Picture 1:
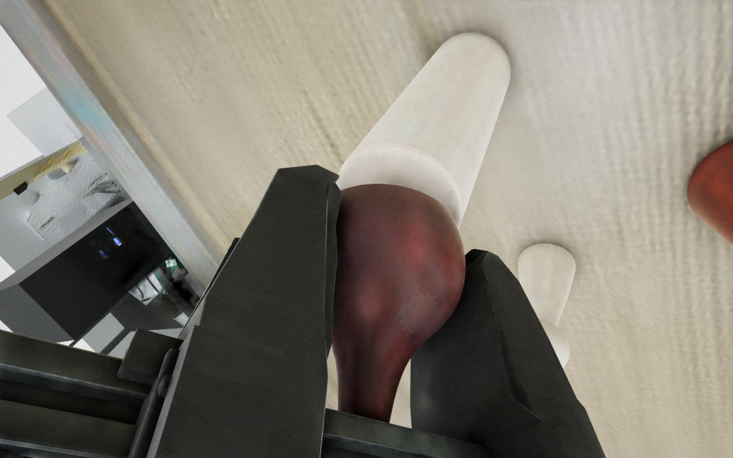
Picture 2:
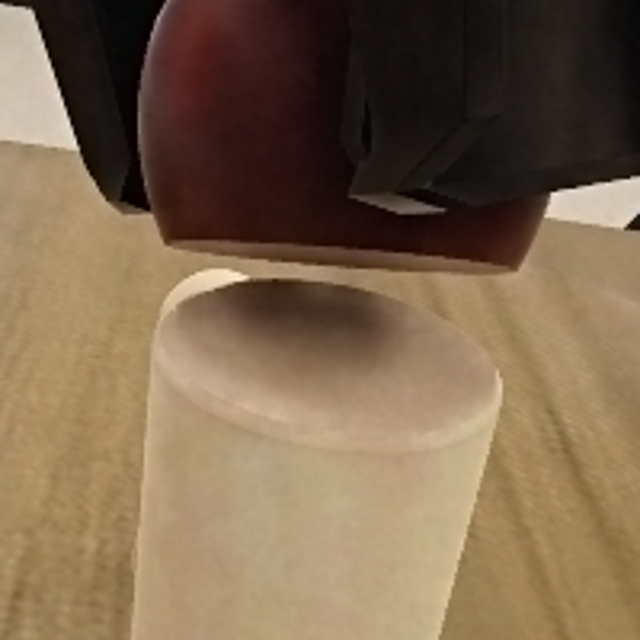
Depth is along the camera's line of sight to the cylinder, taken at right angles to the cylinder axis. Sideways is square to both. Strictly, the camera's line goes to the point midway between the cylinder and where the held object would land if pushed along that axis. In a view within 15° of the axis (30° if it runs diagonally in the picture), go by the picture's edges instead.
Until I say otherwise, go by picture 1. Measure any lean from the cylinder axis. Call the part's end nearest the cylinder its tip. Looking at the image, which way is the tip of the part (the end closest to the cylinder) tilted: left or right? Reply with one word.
left

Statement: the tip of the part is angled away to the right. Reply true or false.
false

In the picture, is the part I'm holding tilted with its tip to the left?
Yes

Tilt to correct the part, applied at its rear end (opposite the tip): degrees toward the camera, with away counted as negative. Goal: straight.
14.4°

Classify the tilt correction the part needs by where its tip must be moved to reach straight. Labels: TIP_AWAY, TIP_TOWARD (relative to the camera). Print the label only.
TIP_AWAY
